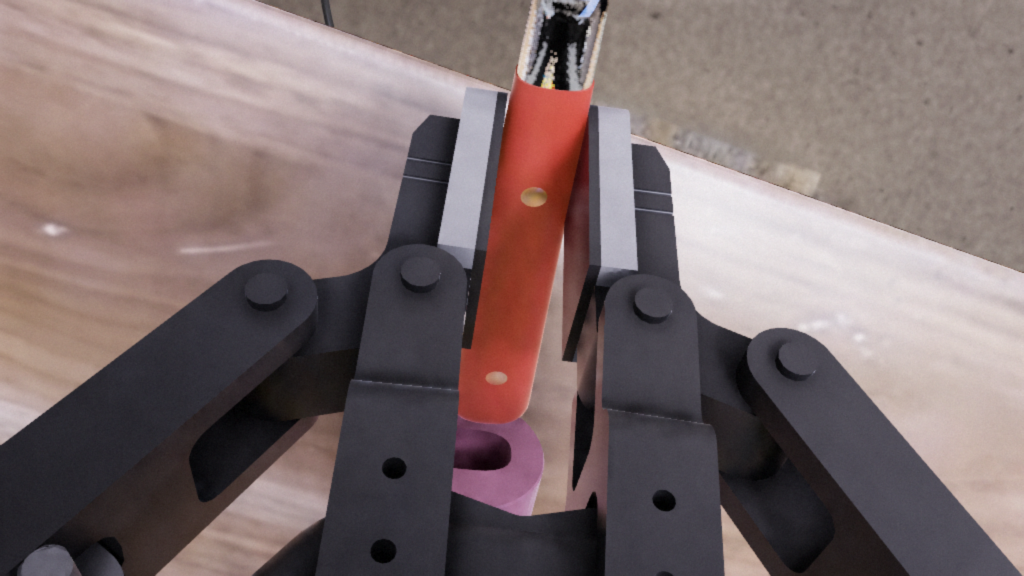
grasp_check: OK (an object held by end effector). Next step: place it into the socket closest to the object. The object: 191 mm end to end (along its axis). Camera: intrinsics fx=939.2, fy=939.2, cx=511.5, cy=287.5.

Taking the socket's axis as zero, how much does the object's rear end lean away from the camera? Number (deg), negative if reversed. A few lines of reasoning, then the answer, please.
Leading end at (485, 412)
50 mm back along its center line: (519, 250)
If it were straight, that would be at (525, 219)
The difference has a component of 27.4 px toward the camera
At about 2.87 px/mm, that's 27.4 / 2.87 = 9.5 mm
Its rear end leans asin(9.5 / 50) = 11° that way, so its leading end points away from the camera
Answer: -11

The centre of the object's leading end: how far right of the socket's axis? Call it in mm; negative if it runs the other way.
2.0

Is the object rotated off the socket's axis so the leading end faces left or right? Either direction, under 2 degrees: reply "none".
none

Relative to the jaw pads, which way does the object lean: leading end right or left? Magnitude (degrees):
Left, 1 degree

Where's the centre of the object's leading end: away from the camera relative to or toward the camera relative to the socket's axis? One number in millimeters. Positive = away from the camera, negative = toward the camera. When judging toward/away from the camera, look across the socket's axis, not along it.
5.3
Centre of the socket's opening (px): (468, 448)
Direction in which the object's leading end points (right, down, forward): [-0.14, 0.68, 0.72]
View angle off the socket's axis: 45 degrees
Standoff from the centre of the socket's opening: 6.4 mm
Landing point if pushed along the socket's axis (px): (481, 433)
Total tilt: 11 degrees
